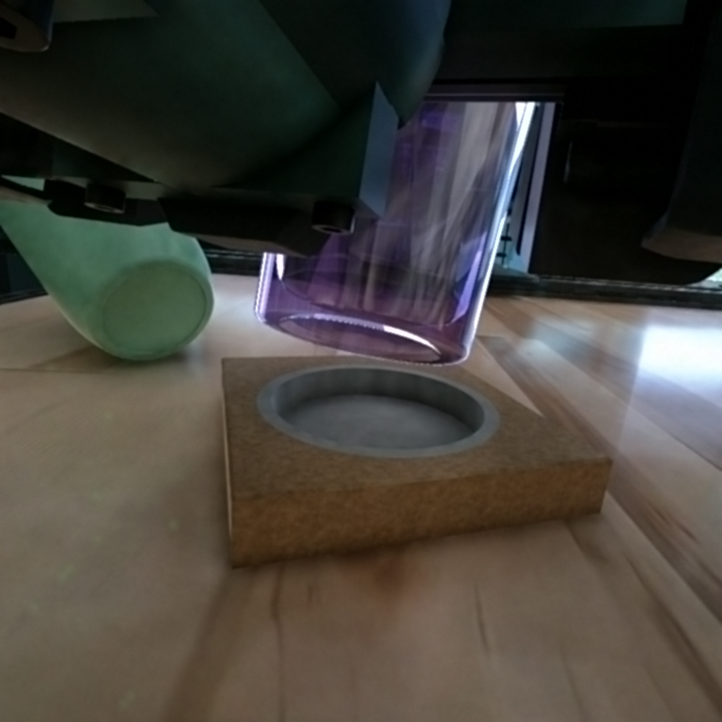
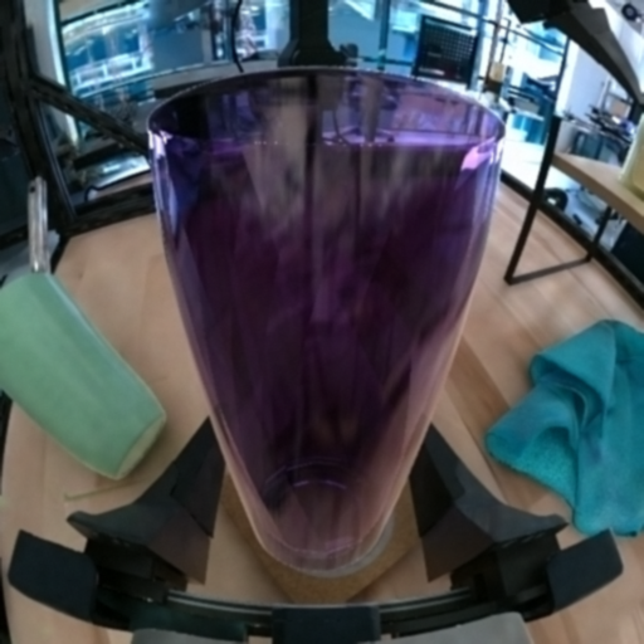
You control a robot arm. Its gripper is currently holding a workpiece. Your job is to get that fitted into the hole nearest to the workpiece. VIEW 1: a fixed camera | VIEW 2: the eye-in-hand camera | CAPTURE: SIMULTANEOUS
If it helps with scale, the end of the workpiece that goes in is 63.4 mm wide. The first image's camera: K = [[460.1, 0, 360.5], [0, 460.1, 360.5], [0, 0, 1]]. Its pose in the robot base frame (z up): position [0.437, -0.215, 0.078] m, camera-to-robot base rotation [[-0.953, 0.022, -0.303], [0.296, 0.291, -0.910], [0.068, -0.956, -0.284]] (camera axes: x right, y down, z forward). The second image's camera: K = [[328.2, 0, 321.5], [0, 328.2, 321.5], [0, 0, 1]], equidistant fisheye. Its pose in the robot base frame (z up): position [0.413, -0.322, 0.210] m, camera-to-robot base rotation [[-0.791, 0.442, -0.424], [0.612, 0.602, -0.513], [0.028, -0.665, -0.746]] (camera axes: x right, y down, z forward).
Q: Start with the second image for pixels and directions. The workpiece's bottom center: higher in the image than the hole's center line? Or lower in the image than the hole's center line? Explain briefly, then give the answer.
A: Bottom at [318, 516], hole at [327, 512]
Gap along the axis ≈ 18.6 mm
Pushed straight in, it lands at [317, 520]
Its miss has a component of 8.1 px down in the image
Scale that way ≈ 1.76 px/mm
Offset = 8.1 / 1.76 = 4.6 mm
=> Lower
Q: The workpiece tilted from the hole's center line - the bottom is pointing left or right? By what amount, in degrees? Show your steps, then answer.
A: Bottom at [318, 516]
50 mm back along its center line: [319, 446]
If it were straight, that would be at [320, 497]
The difference has a component of 1.0 px left
At about 2.8 px/mm, that's 1.0 / 2.8 = 0.4 mm
Its top leans asin(0.4 / 50) = 0° that way
=> 0°
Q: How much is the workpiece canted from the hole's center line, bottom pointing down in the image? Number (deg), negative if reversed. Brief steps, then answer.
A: Bottom at [318, 516]
50 mm back along its center line: [319, 446]
If it were straight, that would be at [320, 497]
The difference has a component of 54.8 px up in the image
At about 2.6 px/mm, that's 54.8 / 2.6 = 21.1 mm
Its top leans asin(21.1 / 50) = 25° that way, so its bottom points down in the image
=> 25
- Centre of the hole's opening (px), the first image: [377, 399]
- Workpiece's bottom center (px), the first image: [359, 341]
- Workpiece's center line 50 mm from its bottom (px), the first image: [393, 182]
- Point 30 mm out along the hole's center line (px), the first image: [386, 302]
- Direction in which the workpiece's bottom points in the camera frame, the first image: [-0.20, 0.97, -0.13]
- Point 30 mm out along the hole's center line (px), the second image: [330, 503]
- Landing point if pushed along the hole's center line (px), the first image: [355, 401]
